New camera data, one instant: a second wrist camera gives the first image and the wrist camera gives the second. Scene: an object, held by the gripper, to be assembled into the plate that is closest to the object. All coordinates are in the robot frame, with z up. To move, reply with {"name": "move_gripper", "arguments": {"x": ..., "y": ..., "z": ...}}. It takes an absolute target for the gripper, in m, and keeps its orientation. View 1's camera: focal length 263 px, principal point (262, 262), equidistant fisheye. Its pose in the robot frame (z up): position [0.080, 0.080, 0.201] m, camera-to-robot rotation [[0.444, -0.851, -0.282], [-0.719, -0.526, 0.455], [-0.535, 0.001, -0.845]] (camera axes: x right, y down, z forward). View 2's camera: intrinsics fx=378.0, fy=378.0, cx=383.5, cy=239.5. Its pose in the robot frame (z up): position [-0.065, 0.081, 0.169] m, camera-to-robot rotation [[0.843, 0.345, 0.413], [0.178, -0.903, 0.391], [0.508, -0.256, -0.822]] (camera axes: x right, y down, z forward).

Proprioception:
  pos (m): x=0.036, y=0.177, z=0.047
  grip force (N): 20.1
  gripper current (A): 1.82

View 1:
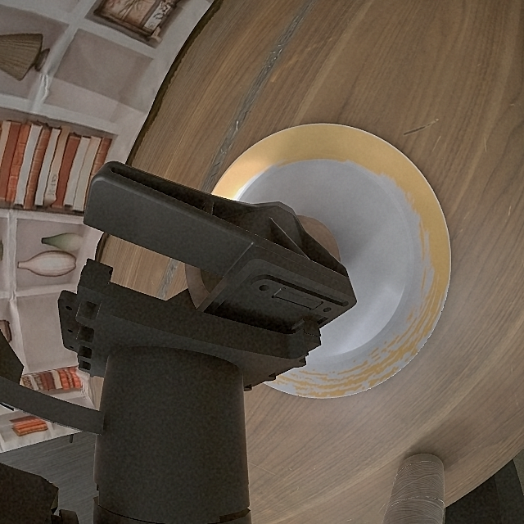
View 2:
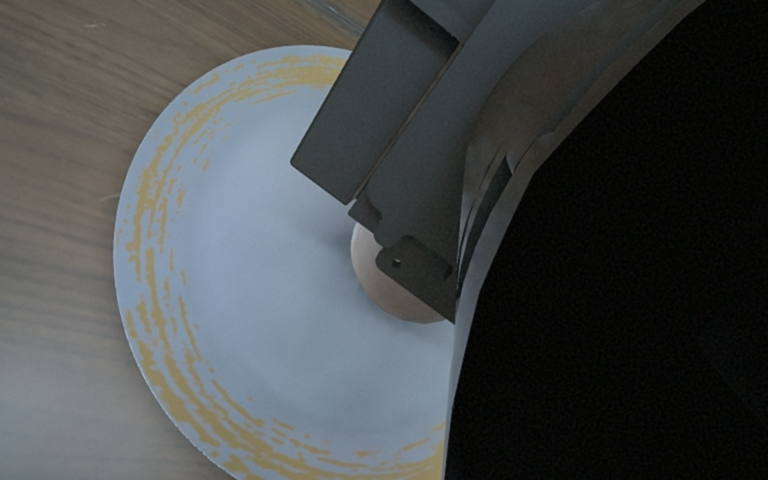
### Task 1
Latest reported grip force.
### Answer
20.1 N

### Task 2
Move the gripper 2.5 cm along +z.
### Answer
{"name": "move_gripper", "arguments": {"x": 0.036, "y": 0.177, "z": 0.072}}

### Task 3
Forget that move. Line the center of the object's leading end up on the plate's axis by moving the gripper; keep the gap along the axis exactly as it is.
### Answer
{"name": "move_gripper", "arguments": {"x": 0.030, "y": 0.187, "z": 0.047}}
